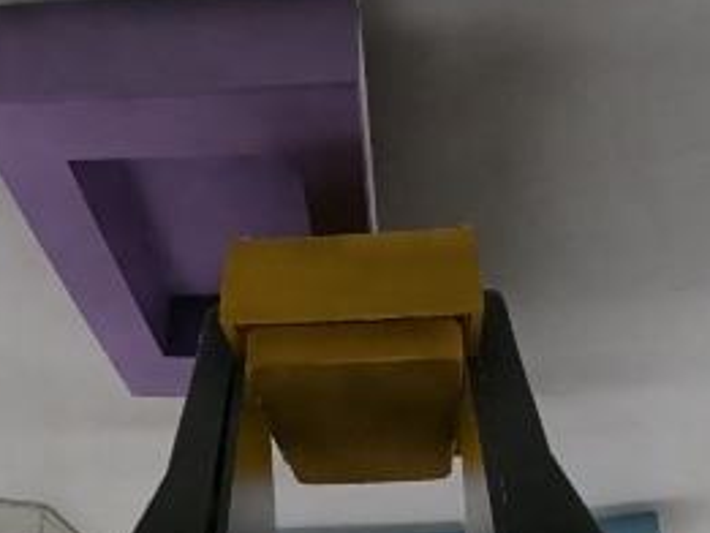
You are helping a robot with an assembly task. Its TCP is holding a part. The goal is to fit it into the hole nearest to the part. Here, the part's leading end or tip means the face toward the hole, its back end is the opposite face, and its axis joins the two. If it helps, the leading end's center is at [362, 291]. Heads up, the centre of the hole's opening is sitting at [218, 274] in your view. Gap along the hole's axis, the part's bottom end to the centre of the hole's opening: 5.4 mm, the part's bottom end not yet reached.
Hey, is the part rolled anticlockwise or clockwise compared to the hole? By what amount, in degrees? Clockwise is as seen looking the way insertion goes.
0°
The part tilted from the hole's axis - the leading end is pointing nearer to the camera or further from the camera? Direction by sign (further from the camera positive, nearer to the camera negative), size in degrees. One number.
-3
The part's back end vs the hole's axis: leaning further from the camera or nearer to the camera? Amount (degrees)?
further, 3°
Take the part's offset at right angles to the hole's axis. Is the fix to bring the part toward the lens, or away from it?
Away from the lens, 6 mm.
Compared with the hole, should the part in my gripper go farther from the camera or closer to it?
It should go farther from the camera.
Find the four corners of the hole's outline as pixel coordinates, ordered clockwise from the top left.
[65, 159], [297, 152], [333, 356], [163, 357]
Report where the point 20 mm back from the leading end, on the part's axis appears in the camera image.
[365, 409]
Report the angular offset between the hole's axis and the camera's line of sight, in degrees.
60°
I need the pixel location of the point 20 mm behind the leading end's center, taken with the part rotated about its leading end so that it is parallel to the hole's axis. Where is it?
[363, 407]
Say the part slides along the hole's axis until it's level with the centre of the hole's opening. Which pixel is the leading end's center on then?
[361, 262]
